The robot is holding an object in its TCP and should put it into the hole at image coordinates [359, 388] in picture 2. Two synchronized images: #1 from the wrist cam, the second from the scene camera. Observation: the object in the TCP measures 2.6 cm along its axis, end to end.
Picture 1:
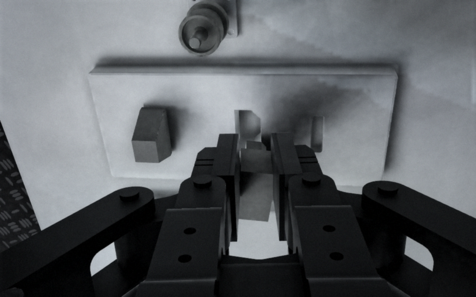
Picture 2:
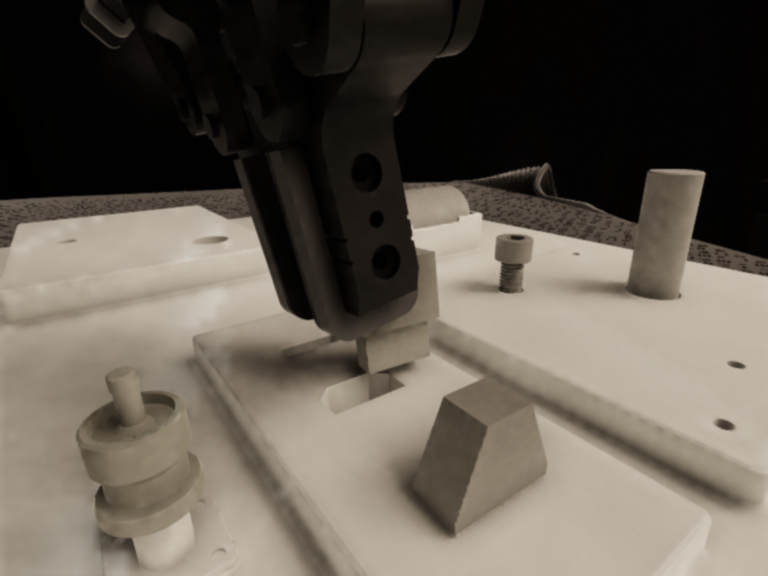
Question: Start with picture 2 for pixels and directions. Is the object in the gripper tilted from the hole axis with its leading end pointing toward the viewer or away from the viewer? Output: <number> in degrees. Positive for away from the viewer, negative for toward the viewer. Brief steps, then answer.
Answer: If it were straight, the object would be seen about 61° from end-on
It's seen about 66° from end-on
Its tail end leans 66 - 61 = 5° away from the viewer, so its leading end points toward the viewer
Answer: -5

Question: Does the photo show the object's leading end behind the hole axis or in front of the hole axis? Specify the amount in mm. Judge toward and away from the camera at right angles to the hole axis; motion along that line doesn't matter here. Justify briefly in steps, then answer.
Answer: Picture 2: leading end at [392, 359], hole at [359, 388]
Picture 1: leading end at [253, 159], hole at [248, 131]
Let g be the gap along the axis, d the offset away from picture 2's camera, and s the offset to the right in picture 2
s ≈ 8.0 mm
In picture 2 it looks 6.7 mm out along the axis: 0.84 g + 0.54 d - 0.02 s = 6.7
In picture 1 it looks 4.6 mm across the axis (right is positive): 0.93 d - 0.36 s = 4.6
Solving: g = 3.0 mm, d = 8.0 mm
Answer: 8.0 mm behind

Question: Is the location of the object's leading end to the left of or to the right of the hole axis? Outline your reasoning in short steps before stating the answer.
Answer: Leading end at [392, 359], hole at [359, 388]
Gap along the axis ≈ 3.1 mm
Pushed straight in, it lands at [393, 370]
Its miss has a component of 33.7 px to the right
Scale that way ≈ 4.18 px/mm
Offset = 33.7 / 4.18 = 8.1 mm
Answer: Right

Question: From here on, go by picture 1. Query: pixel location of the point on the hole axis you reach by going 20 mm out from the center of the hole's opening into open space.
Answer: [242, 158]

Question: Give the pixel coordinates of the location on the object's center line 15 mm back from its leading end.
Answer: [254, 180]

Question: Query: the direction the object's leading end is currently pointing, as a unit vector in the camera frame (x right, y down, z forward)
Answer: [0.02, -0.51, 0.86]

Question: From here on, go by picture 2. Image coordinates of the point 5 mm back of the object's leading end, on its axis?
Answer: [390, 340]

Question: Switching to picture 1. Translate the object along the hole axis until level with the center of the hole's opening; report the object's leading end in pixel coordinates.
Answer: [254, 154]

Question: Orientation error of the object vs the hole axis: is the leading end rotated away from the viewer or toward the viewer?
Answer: Away

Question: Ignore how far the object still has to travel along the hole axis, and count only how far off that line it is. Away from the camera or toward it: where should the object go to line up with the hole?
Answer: Toward it
